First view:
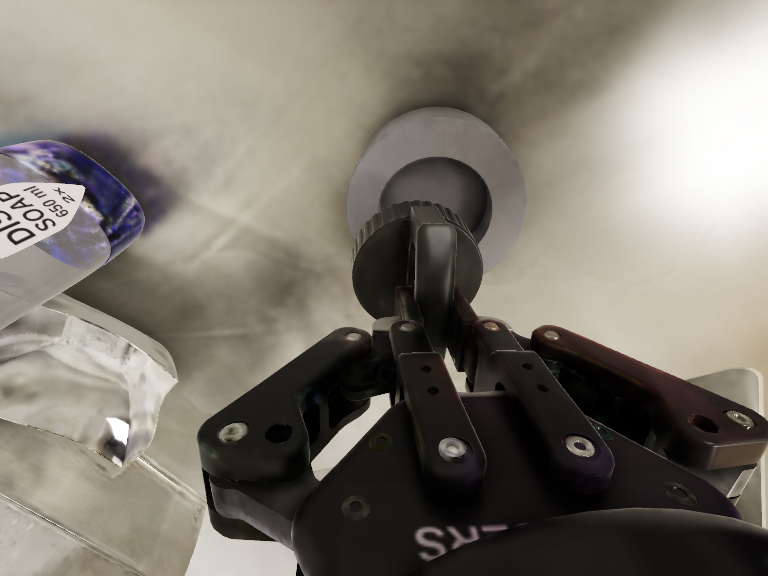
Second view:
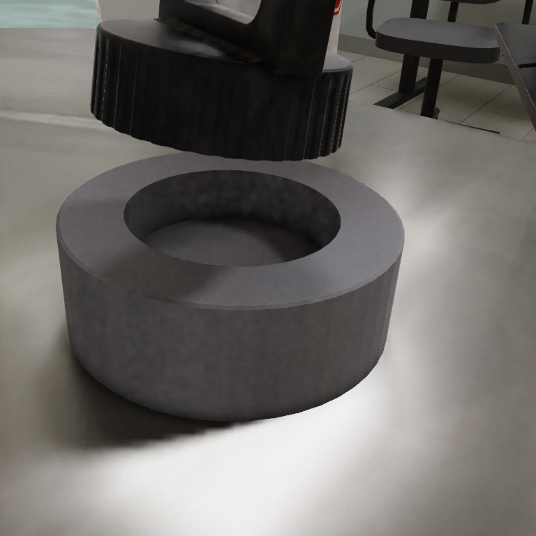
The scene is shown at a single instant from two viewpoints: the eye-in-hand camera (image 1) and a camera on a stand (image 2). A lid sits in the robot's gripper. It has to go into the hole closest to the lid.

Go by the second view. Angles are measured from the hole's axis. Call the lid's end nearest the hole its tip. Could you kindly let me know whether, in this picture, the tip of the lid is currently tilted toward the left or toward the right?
The tip is tilted toward the left.
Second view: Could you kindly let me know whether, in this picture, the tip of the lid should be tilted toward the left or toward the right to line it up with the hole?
The tip should be tilted toward the right.
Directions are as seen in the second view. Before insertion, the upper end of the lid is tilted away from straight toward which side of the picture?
Right
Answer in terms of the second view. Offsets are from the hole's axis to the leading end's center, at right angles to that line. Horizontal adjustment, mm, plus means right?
5 mm
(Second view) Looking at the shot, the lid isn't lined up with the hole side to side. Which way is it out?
Left
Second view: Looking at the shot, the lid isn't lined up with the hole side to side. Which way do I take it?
Right
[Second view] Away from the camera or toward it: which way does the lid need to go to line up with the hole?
away
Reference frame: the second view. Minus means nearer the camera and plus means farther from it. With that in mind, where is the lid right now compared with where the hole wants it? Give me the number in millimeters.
-17 mm
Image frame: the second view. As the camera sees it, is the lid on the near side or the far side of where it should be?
the near side
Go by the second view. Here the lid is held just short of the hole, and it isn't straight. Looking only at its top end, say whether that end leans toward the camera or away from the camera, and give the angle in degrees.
Away from the camera, 6°
